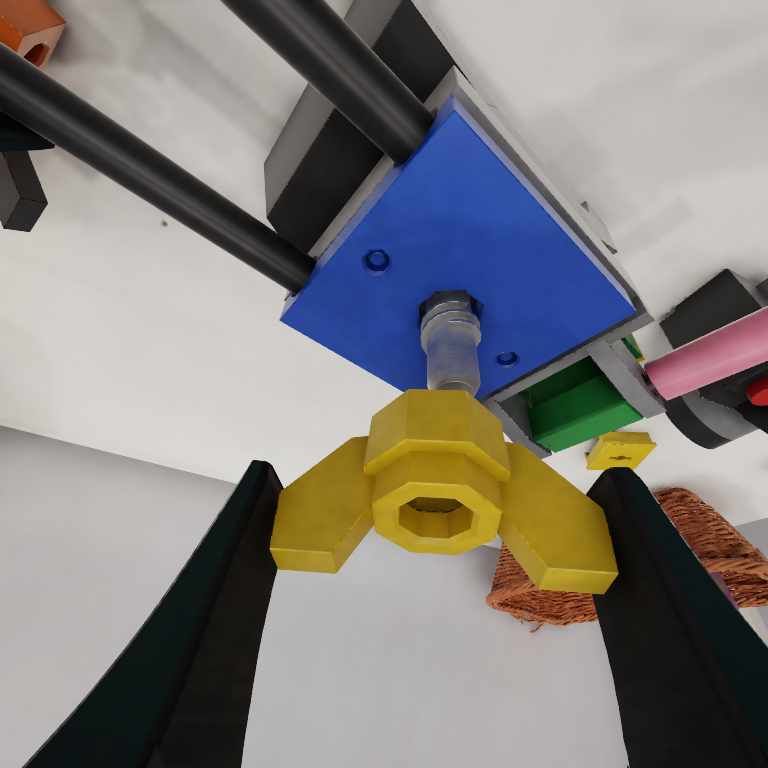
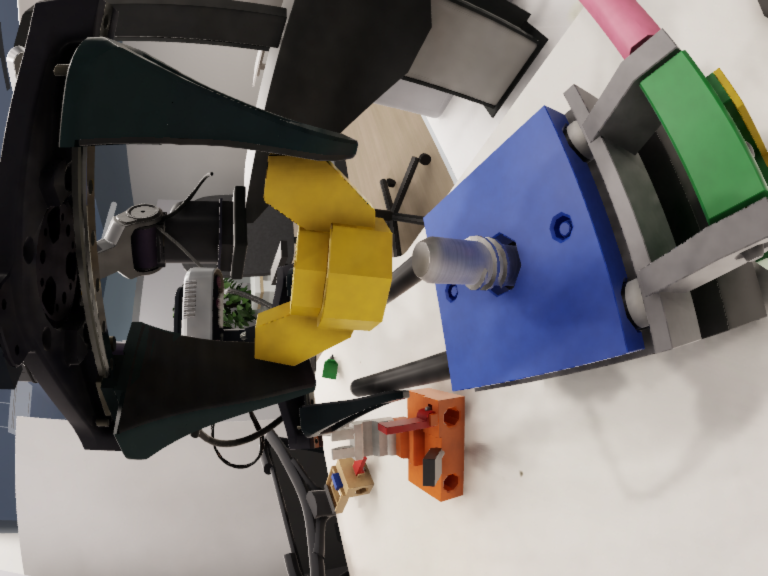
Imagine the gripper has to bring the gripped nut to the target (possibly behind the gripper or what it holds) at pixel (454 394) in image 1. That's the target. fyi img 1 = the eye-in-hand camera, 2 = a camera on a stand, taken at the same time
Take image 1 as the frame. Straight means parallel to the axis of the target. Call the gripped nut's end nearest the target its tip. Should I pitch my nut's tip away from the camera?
No.
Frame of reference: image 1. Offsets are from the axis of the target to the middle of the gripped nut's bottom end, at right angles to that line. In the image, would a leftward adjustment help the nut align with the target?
No
